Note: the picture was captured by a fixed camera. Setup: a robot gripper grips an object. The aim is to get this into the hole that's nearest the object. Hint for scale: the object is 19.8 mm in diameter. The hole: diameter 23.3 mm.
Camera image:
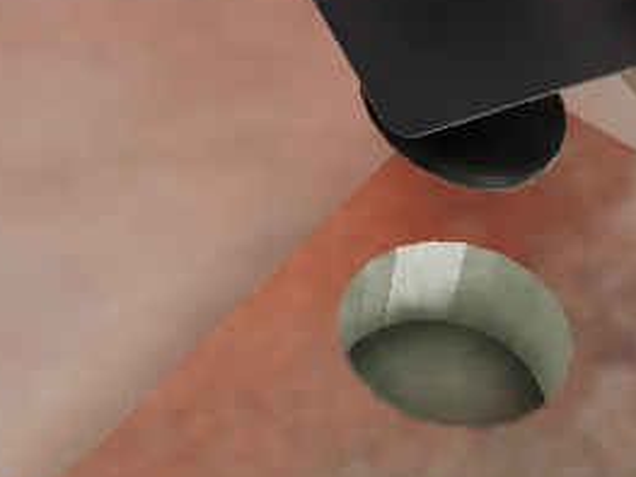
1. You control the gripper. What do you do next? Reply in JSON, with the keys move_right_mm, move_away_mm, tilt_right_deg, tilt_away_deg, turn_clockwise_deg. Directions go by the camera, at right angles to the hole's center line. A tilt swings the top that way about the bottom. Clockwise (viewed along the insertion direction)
{"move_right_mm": 4.2, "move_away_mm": -11.2, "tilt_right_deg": -12, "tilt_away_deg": -1, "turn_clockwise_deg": 0}
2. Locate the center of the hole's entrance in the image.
(456, 330)
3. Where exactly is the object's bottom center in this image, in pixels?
(458, 111)
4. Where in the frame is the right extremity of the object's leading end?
(556, 152)
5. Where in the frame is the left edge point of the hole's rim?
(338, 304)
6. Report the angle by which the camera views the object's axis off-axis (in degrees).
50°
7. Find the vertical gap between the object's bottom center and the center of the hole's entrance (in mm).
18 mm
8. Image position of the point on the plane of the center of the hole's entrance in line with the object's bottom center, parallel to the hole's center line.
(433, 240)
